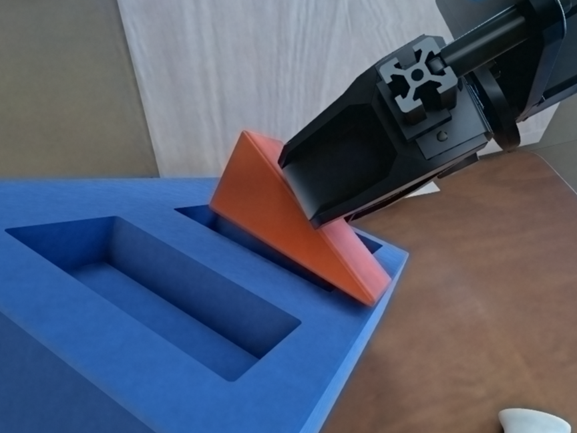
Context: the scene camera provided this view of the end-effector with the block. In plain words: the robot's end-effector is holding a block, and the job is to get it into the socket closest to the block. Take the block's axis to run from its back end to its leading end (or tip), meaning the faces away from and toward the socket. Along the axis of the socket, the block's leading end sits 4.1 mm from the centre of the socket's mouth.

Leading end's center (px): [300, 248]
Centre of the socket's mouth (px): [267, 240]
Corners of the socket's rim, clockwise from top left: [172, 208], [222, 202], [356, 270], [331, 293]
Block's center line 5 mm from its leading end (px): [307, 234]
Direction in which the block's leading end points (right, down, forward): [-0.43, 0.89, 0.15]
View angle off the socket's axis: 72 degrees
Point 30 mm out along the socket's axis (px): [299, 158]
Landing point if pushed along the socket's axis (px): [296, 260]
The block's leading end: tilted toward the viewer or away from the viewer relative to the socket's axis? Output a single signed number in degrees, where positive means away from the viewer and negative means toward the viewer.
-1
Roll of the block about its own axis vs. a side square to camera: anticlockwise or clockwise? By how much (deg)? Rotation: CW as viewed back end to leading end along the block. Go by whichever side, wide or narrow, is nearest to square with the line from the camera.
Clockwise, 14 degrees
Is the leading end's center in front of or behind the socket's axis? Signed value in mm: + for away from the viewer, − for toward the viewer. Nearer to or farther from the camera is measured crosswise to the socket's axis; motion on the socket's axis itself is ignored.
-8
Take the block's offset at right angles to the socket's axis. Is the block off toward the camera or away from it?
toward
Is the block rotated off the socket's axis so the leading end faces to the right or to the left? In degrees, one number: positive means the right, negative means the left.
-5
